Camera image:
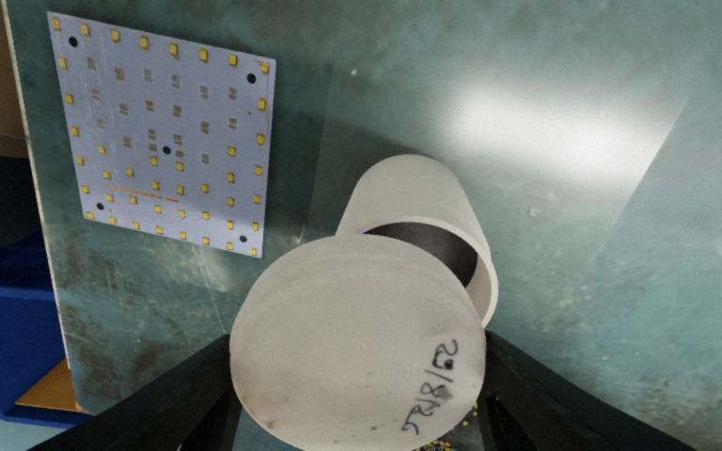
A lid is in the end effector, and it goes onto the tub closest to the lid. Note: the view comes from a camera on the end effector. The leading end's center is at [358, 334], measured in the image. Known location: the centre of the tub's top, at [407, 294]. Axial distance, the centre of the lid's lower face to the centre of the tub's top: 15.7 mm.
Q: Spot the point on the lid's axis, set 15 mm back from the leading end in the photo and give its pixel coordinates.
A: [357, 379]

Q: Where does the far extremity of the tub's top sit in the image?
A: [399, 359]

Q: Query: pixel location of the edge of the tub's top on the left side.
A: [321, 285]

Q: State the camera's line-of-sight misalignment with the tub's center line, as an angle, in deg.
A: 36 degrees

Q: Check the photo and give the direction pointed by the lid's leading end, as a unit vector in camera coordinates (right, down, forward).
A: [0.00, -0.42, 0.91]

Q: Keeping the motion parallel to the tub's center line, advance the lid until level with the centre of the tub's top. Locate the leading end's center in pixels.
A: [364, 299]

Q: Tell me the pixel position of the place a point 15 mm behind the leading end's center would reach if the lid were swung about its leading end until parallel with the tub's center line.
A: [350, 379]

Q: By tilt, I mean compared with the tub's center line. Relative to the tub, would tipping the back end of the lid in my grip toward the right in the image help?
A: No

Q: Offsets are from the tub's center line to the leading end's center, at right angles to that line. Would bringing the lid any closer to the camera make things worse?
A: No

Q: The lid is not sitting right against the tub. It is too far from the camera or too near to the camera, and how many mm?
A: Too far from the camera, by 3.4 mm.

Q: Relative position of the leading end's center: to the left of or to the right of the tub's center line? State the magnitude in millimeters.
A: Left, 13.2 mm

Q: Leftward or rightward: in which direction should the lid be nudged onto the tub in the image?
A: Rightward
